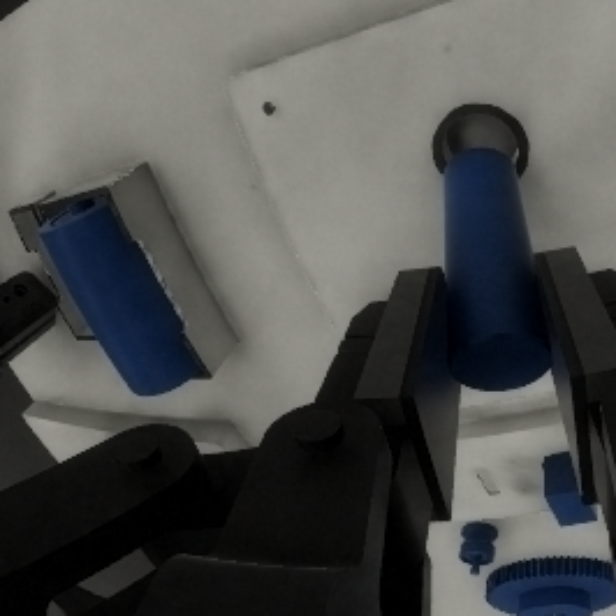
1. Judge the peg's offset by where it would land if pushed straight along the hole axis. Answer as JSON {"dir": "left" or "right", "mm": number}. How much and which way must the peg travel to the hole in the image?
{"dir": "left", "mm": 1.3}
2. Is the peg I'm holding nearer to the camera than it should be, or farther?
It's farther than it should be.
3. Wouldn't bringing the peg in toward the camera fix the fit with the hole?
Yes
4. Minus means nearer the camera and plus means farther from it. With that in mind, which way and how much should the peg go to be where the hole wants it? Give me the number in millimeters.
-4.4 mm
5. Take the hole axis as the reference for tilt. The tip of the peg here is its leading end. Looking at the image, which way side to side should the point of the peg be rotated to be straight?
Right
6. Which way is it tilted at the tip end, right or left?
left
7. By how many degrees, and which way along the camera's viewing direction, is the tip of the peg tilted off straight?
12° toward the camera
